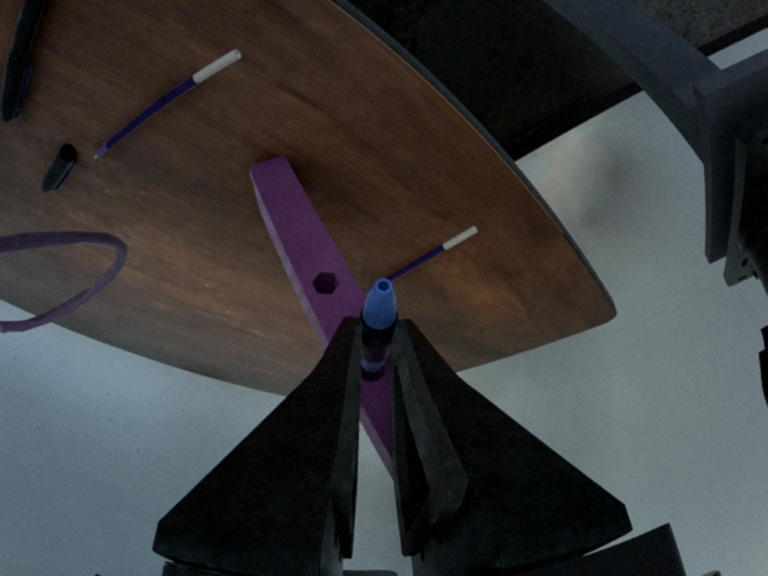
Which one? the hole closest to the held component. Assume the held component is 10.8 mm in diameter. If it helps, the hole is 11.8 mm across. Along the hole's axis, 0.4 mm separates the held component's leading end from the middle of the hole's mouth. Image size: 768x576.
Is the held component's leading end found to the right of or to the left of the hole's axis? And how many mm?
Right, 0.2 mm
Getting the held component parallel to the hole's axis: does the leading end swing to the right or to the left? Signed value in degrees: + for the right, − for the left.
0
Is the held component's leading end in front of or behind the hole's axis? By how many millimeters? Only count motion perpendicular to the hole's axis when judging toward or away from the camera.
Behind, 2.0 mm
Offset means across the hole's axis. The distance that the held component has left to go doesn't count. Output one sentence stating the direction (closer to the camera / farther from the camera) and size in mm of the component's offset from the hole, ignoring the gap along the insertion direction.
The component is 2.0 mm farther from the camera.
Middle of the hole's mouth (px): [370, 366]
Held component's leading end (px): [372, 361]
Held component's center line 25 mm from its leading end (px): [376, 334]
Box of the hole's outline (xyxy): [354, 351, 386, 381]
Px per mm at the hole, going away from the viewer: 2.6
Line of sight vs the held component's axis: 19°
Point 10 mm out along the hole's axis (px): [371, 357]
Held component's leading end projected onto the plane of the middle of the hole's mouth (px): [372, 361]
